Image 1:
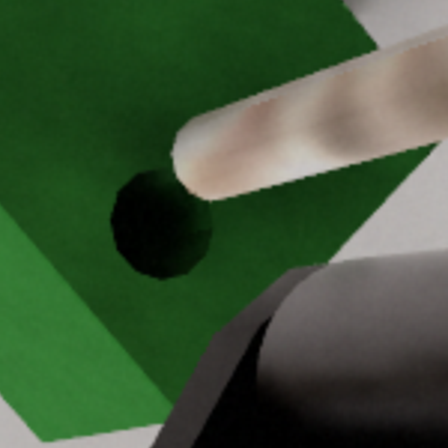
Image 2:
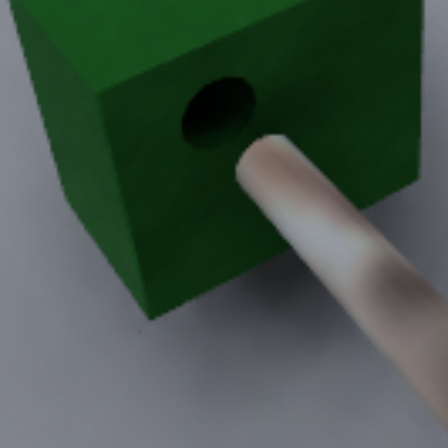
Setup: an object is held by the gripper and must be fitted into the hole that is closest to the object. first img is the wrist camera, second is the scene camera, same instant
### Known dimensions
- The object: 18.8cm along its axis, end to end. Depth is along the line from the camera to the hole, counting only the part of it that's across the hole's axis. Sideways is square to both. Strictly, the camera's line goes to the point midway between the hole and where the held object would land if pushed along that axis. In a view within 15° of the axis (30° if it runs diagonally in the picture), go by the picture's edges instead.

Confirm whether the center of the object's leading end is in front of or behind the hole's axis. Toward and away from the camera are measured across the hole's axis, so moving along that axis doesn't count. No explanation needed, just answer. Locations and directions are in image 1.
Behind
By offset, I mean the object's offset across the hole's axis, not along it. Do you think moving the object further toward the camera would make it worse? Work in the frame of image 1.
No
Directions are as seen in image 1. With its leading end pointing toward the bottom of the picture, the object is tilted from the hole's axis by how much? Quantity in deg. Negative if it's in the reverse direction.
0
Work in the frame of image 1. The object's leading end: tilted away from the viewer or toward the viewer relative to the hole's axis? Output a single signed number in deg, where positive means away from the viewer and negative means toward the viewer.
-1
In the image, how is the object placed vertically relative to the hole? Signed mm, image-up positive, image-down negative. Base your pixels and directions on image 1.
+5 mm
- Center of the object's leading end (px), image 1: [211, 157]
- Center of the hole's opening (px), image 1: [162, 223]
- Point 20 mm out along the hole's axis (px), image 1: [264, 195]
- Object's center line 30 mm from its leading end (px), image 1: [379, 104]
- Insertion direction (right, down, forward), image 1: [-0.66, 0.21, 0.72]
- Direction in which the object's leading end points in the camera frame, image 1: [-0.67, 0.22, 0.71]
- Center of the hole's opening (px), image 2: [219, 113]
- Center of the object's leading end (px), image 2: [264, 161]
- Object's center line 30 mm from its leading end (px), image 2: [403, 315]
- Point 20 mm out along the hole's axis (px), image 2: [305, 205]
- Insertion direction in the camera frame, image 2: [-0.48, -0.55, 0.69]
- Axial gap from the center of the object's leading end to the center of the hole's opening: 6 mm
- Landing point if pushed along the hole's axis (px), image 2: [241, 137]
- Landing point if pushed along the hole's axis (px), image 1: [182, 166]
